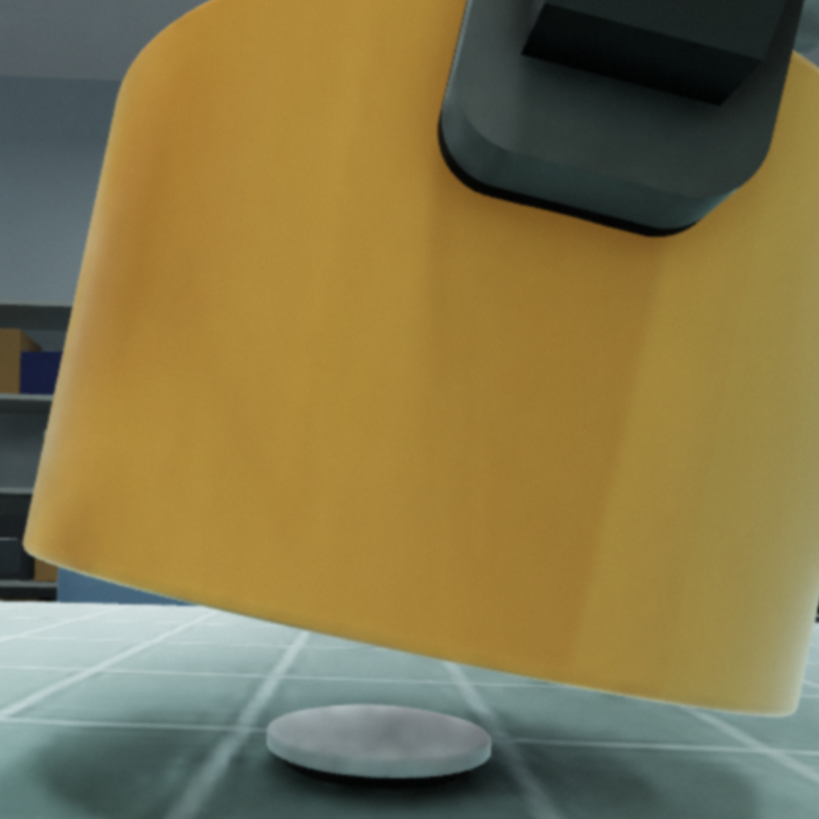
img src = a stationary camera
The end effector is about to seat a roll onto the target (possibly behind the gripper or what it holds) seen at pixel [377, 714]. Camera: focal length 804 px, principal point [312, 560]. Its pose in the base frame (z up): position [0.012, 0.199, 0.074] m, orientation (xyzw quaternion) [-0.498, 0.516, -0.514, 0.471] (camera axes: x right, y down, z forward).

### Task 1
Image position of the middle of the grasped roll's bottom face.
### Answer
[389, 623]
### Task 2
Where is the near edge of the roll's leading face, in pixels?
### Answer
[397, 655]
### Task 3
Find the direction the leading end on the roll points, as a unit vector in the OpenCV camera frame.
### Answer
[-0.20, 0.98, -0.01]
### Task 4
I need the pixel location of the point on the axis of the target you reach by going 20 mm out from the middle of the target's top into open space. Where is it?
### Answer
[381, 560]
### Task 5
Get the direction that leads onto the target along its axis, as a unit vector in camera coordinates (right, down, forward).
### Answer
[-0.03, 1.00, 0.03]
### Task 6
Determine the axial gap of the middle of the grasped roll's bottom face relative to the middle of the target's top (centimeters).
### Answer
1.15 cm
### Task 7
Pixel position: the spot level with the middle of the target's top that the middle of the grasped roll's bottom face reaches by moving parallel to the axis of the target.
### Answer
[386, 708]
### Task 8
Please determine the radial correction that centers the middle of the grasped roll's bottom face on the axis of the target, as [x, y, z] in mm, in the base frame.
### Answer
[-3.4, 1.7, 0.0]
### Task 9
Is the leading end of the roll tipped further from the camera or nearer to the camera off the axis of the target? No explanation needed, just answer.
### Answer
nearer
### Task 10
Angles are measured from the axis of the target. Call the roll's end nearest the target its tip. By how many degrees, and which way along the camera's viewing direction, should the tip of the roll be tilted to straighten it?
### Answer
3° away from the camera
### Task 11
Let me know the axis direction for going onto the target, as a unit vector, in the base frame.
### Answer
[0.00, 0.00, -1.00]
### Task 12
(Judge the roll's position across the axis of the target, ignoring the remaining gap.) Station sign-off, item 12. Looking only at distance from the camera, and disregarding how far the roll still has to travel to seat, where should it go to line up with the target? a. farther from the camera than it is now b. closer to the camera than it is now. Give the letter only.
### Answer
b
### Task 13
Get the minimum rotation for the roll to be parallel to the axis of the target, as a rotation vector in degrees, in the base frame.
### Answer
[-10, -2, 0]
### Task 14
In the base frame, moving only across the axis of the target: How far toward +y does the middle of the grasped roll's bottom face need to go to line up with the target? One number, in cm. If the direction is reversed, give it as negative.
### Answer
0.17
